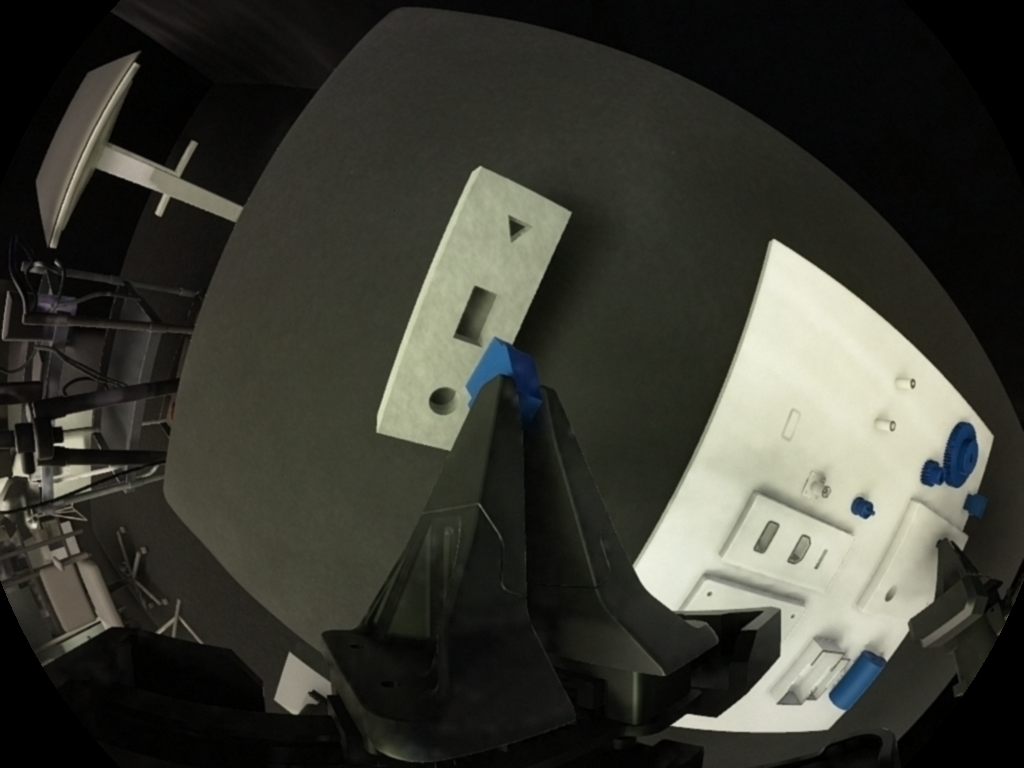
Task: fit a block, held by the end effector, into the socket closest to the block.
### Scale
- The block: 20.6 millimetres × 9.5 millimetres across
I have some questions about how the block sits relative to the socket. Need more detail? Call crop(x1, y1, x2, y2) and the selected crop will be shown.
crop(380, 240, 610, 470)
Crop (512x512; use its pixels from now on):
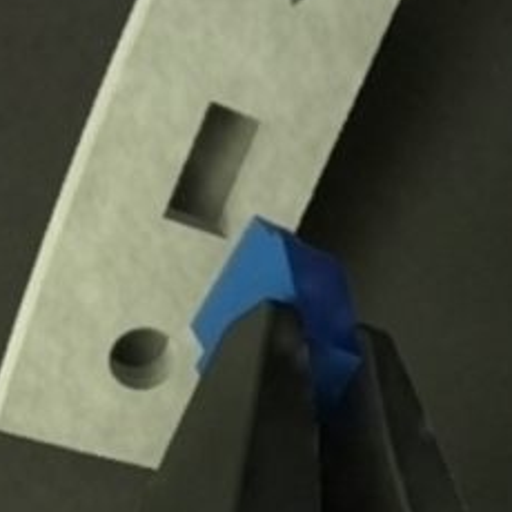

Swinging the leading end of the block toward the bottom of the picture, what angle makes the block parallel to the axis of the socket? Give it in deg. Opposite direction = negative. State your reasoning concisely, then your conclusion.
Leading end at x=240, y=279
20 mm back along its center line: x=295, y=355
If it were straight, that would be at x=281, y=339
The difference has a component of 19.1 px toward the bottom of the picture
At about 7.77 px/mm, that's 19.1 / 7.77 = 2.5 mm
Its back end leans asin(2.5 / 20) = 7° that way, so its leading end points toward the top of the picture
Final answer: 7

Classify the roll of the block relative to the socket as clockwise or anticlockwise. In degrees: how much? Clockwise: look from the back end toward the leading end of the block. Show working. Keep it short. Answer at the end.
Across its leading end, its midline runs from x=209, y=332 to x=274, y=223
Matched to the socket, that would run from x=214, y=334 to x=268, y=221
So it's rolled about 6° clockwise
Final answer: 6° clockwise

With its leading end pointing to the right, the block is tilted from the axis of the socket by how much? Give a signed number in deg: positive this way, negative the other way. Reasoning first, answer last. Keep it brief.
Leading end at x=240, y=279
20 mm back along its center line: x=295, y=355
If it were straight, that would be at x=281, y=339
The difference has a component of 14.5 px to the right
At about 8.35 px/mm, that's 14.5 / 8.35 = 1.7 mm
Its back end leans asin(1.7 / 20) = 5° that way, so its leading end points to the left
Final answer: -5

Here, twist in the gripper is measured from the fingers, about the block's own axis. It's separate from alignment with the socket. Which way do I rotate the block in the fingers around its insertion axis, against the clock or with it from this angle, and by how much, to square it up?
Against the clock, 5°

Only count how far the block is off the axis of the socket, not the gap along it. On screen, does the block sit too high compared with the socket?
Yes

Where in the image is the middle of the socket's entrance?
x=219, y=171

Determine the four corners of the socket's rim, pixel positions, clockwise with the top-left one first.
x=210, y=100, x=277, y=127, x=228, y=240, x=162, y=217

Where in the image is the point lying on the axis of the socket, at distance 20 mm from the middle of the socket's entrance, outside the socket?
x=241, y=195

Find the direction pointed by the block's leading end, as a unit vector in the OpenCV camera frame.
[-0.37, -0.49, 0.79]

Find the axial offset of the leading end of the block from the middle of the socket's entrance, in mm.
65.6

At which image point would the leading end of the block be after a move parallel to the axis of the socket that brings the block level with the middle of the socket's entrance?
x=168, y=170
